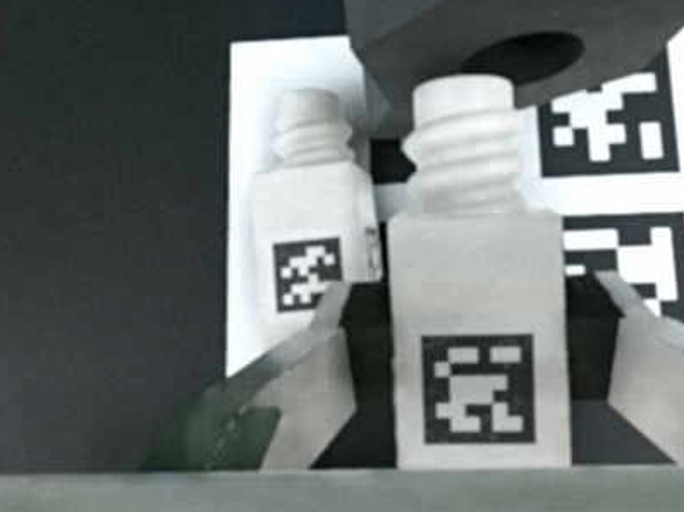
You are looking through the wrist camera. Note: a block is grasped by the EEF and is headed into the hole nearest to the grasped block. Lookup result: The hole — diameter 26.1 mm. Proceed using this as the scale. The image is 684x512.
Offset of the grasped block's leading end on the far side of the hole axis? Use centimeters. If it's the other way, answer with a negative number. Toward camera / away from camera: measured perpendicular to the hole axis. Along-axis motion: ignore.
-0.4
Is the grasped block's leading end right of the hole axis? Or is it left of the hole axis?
left
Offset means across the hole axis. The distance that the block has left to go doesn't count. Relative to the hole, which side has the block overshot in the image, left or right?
Left
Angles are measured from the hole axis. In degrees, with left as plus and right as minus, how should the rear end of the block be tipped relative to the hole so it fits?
-6°
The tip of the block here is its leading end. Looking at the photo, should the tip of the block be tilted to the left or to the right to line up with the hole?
To the left.
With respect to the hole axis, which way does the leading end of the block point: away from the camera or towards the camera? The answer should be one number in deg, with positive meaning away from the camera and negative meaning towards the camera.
-7
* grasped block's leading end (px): (461, 88)
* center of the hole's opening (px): (518, 65)
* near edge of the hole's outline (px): (520, 34)
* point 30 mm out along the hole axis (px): (540, 205)
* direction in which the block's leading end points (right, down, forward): [-0.05, -1.00, -0.03]
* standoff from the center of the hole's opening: 0.4 cm
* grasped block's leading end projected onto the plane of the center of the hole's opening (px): (459, 70)
